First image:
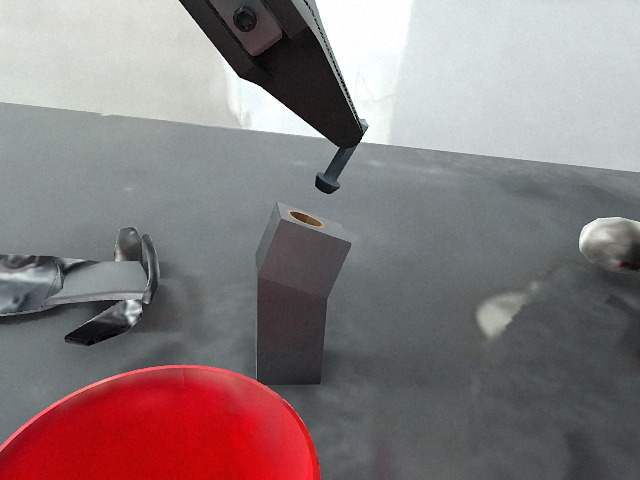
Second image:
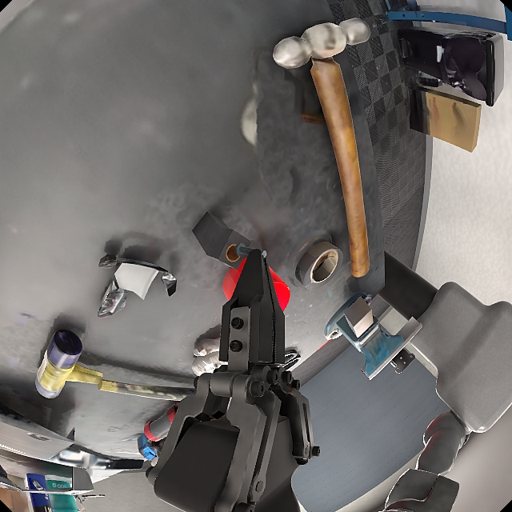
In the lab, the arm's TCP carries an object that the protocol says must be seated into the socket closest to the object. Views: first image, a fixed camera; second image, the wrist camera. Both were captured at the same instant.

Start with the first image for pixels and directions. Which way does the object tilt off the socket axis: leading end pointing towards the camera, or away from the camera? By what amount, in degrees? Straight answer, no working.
away, 9 deg
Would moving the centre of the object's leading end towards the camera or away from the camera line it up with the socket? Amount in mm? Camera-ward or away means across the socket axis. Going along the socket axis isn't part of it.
towards, 4.6 mm
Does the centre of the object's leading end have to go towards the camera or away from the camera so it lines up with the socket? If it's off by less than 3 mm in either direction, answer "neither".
towards
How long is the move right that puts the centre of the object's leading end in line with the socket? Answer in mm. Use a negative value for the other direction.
-1.2
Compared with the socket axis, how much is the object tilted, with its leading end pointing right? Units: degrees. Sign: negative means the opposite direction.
-7
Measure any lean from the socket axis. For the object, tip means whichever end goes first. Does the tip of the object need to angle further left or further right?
Further right
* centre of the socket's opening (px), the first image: [305, 218]
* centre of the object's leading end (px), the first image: [322, 190]
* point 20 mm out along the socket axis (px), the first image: [333, 153]
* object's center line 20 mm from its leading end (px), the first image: [357, 130]
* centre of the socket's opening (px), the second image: [233, 253]
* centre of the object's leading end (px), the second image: [236, 248]
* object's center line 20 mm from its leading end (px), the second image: [260, 253]
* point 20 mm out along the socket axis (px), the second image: [250, 258]
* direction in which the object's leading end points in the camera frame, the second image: [-0.71, -0.15, 0.69]
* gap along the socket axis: 8.5 mm
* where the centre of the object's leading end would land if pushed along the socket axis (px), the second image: [230, 247]
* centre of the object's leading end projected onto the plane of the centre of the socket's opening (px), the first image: [311, 216]
